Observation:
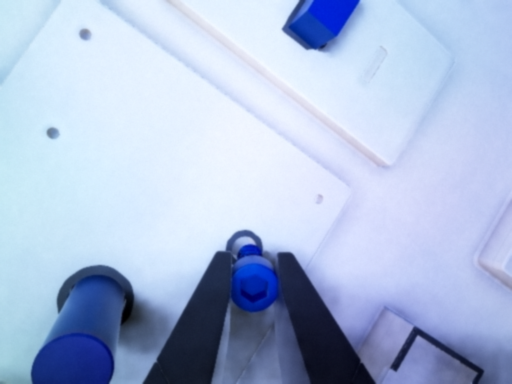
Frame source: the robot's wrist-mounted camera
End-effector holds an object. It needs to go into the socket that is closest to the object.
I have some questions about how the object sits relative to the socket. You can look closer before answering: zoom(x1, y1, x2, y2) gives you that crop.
zoom(220, 200, 340, 320)
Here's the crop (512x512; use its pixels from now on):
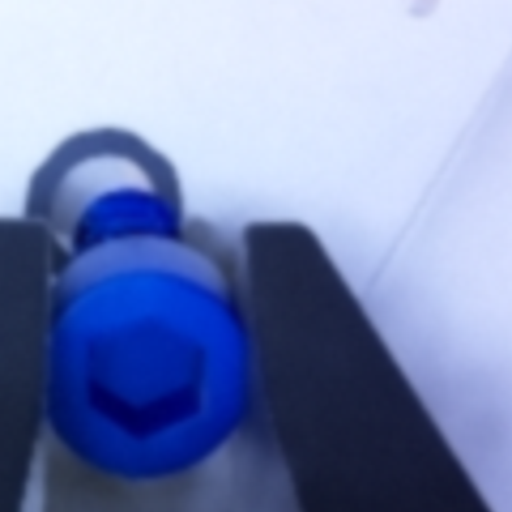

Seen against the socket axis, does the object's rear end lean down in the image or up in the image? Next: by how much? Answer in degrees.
2 deg down

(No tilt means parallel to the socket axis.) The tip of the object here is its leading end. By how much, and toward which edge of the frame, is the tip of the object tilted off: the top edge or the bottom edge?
2° toward the top edge

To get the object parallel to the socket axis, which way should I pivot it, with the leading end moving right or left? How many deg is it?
13 deg left

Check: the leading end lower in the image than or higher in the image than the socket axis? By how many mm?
0.3 mm lower
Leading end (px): [127, 238]
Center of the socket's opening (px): [104, 210]
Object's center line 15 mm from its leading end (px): [135, 303]
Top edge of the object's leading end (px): [127, 186]
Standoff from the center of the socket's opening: 8.0 mm
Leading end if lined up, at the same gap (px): [130, 234]
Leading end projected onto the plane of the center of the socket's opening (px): [100, 214]
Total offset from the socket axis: 0.4 mm
